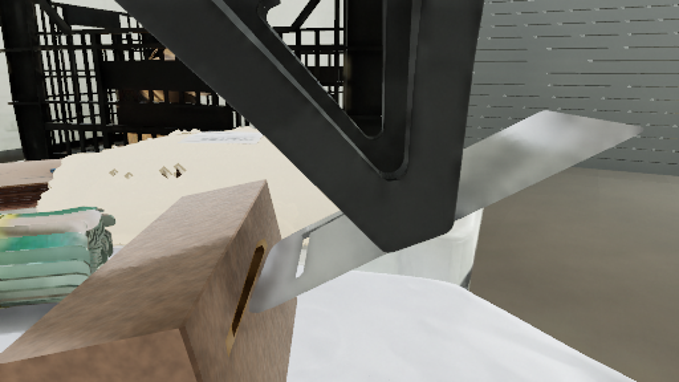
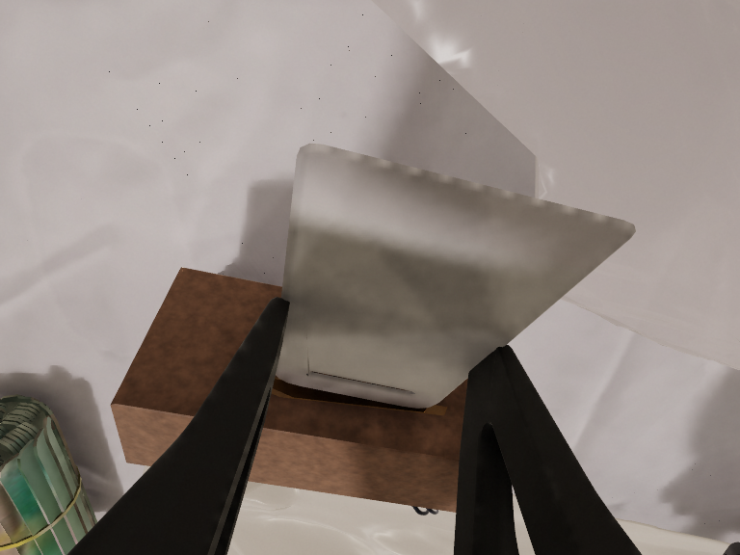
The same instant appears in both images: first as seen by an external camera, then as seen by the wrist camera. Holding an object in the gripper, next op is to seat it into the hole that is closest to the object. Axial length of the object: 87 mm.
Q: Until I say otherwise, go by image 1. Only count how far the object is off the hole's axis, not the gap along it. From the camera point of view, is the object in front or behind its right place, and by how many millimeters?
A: In front, 1.5 mm
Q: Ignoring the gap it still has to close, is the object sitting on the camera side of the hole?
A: Yes
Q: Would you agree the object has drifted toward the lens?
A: Yes
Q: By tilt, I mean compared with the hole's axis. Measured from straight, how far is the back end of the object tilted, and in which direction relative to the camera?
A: 7°, toward the camera
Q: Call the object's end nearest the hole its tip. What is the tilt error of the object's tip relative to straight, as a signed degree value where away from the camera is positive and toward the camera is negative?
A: +7°
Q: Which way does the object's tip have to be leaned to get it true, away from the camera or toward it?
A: Toward
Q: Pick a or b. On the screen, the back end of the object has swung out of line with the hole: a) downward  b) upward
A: b
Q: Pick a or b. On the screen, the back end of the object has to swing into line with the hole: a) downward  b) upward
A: a
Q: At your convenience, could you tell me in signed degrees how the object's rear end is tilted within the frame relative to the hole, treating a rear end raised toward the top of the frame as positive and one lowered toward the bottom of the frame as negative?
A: +14°
